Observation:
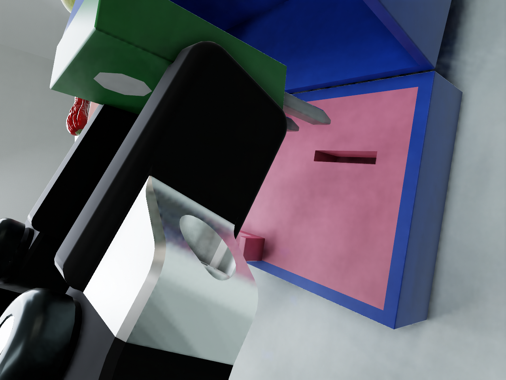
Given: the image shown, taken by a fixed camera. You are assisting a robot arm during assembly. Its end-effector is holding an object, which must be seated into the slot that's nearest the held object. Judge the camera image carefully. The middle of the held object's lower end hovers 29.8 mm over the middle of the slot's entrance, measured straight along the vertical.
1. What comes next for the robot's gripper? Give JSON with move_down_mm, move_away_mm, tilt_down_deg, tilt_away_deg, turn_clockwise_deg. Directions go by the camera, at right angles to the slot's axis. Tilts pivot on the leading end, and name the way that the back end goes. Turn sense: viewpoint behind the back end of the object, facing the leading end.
{"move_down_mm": 3.8, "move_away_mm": 6.3, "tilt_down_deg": 3, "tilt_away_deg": 0, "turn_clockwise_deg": 8}
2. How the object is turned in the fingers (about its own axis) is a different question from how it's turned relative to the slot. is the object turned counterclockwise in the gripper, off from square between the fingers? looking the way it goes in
yes
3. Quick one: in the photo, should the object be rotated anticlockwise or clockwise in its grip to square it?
It should be rotated clockwise in its grip.
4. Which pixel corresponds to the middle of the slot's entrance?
(342, 156)
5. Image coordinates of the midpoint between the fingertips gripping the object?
(195, 91)
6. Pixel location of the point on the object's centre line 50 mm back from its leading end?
(97, 49)
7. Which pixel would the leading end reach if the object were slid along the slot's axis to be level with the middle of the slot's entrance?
(362, 150)
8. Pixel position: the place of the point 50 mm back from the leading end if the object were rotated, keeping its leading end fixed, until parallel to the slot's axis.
(94, 64)
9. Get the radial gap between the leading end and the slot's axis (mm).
7.4 mm
